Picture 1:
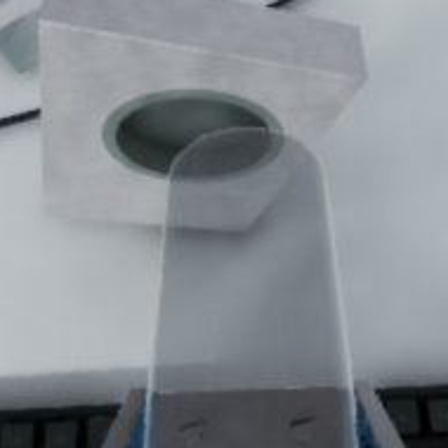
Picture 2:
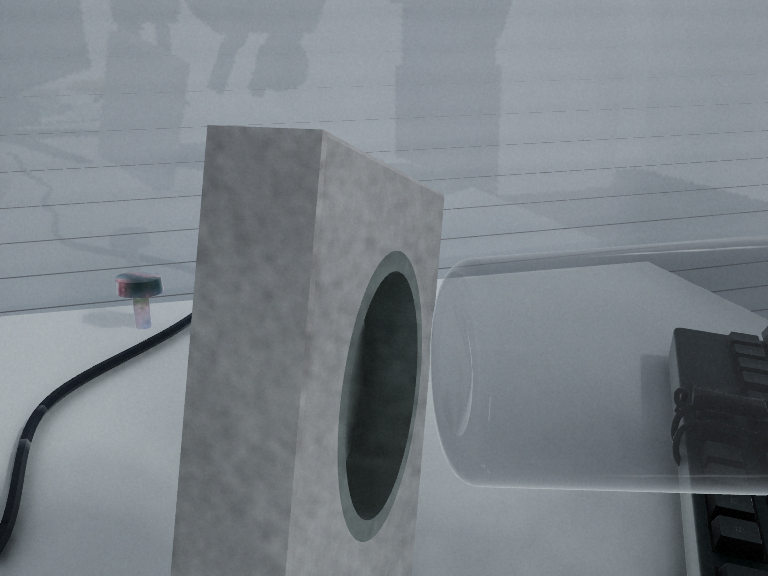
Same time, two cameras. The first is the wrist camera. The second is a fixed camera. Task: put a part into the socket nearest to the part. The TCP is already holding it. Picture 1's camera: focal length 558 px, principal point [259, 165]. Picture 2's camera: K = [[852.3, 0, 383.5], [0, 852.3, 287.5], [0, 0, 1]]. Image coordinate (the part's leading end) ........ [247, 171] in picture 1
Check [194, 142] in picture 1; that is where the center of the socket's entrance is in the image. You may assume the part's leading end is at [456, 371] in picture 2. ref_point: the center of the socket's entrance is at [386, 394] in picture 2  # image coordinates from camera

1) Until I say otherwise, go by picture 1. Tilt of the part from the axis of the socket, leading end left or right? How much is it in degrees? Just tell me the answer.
Right, 1°
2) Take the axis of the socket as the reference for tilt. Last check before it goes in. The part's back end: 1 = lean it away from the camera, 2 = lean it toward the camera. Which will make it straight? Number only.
1
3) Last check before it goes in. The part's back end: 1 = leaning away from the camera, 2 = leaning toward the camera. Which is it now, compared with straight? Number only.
2
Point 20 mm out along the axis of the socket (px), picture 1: [193, 186]
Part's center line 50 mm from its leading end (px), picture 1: [249, 287]
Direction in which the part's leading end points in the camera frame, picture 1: [-0.02, -0.80, 0.61]
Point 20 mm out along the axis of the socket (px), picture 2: [462, 403]
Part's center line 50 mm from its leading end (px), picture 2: [645, 366]
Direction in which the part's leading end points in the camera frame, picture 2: [-0.94, 0.06, 0.33]
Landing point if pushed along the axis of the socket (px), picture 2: [408, 365]
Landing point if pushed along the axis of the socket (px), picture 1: [246, 142]
